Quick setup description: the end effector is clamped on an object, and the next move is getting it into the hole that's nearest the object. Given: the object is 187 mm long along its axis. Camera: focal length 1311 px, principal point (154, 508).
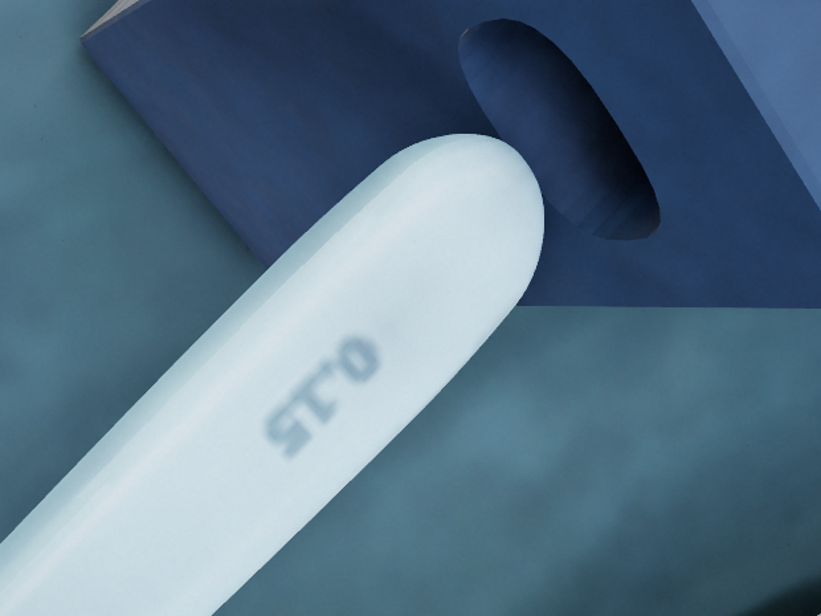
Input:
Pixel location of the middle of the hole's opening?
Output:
(557, 135)
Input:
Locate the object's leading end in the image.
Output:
(524, 163)
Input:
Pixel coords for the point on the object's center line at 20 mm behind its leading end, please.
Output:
(326, 350)
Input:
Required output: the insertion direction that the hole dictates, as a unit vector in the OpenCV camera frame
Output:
[0.68, -0.72, 0.14]
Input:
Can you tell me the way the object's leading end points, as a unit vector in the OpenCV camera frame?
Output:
[0.73, -0.69, 0.02]
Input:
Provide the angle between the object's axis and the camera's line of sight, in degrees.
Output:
68
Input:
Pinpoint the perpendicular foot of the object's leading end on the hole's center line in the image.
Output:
(544, 149)
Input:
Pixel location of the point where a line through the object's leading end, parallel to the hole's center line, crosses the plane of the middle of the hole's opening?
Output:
(536, 149)
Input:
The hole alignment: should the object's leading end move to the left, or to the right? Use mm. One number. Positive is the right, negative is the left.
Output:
0.4
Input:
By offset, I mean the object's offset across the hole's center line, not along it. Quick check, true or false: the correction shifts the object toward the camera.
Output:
True
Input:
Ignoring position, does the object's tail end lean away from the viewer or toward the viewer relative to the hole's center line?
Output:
Away
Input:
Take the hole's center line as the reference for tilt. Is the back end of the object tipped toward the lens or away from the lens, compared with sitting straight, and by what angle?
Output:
Away from the lens, 7°
